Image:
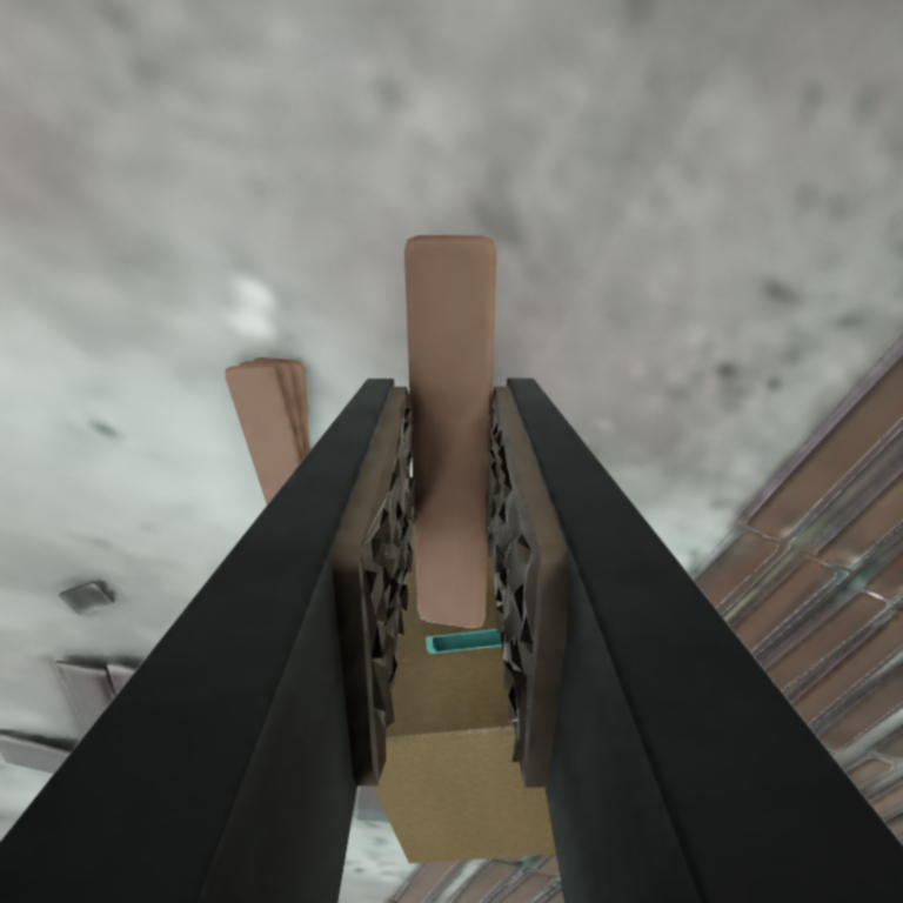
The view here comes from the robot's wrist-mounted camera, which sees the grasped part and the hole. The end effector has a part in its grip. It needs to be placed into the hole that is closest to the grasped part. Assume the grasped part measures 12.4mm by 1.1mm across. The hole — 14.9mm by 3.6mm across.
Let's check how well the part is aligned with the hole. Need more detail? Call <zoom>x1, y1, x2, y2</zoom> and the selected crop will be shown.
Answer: <zoom>230, 290, 600, 660</zoom>
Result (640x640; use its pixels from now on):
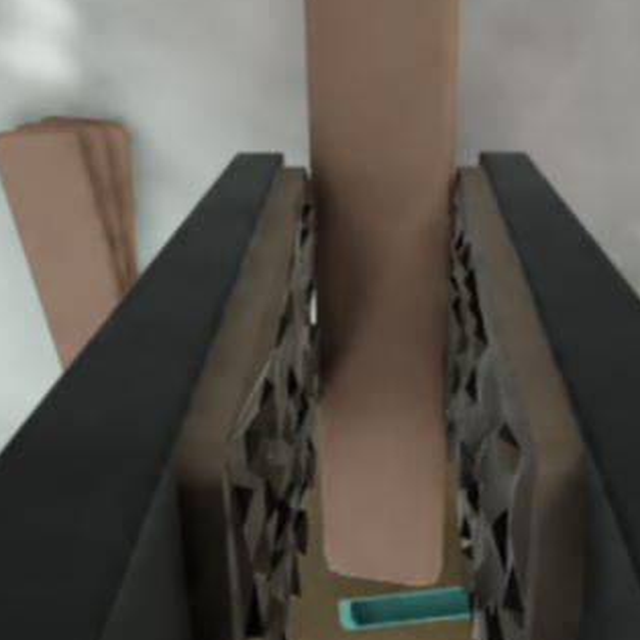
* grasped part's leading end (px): (381, 580)
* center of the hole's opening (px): (412, 607)

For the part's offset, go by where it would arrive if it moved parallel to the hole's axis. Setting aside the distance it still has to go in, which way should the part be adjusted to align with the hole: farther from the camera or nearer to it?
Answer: Farther

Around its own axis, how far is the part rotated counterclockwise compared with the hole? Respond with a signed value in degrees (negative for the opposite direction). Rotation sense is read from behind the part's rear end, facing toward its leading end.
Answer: -9.2

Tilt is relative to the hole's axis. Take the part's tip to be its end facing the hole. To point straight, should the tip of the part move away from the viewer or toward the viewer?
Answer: away

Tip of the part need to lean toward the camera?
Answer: No
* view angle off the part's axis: 46.8 degrees
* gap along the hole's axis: 10.3 mm

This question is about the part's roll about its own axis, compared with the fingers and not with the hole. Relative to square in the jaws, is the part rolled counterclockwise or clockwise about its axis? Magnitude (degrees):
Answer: clockwise, 11.0 degrees
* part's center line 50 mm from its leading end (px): (379, 109)
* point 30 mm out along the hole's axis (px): (361, 401)
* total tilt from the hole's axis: 11.5 degrees
